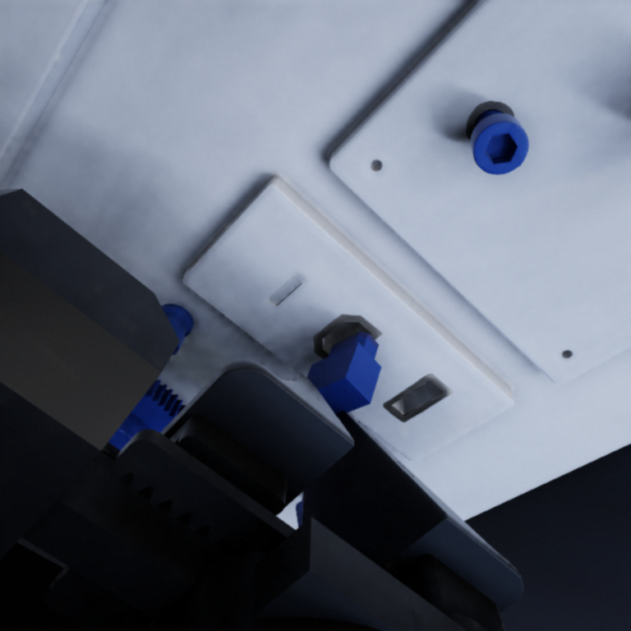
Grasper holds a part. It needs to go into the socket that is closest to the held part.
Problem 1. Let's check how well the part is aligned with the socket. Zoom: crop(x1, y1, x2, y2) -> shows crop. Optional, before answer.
crop(290, 320, 410, 440)
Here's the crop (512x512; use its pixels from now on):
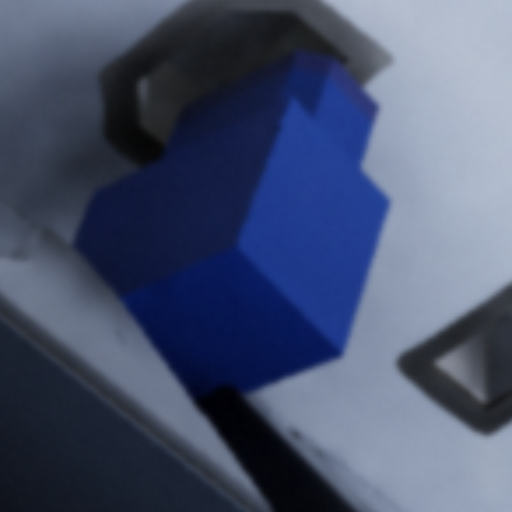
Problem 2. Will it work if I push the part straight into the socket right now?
No. Swing the part's tail end 7.9 degrees right and 5.8 degrees closer to the camera, pivoting on its leading end. Shift the part 4 mm left. Then guide it straight in.
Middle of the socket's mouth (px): [226, 83]
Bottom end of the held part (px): [270, 110]
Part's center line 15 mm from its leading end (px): [224, 238]
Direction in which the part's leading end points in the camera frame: [0.28, -0.61, 0.74]
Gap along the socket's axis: 3 mm
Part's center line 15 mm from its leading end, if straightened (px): [253, 230]
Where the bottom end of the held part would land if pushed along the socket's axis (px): [273, 89]
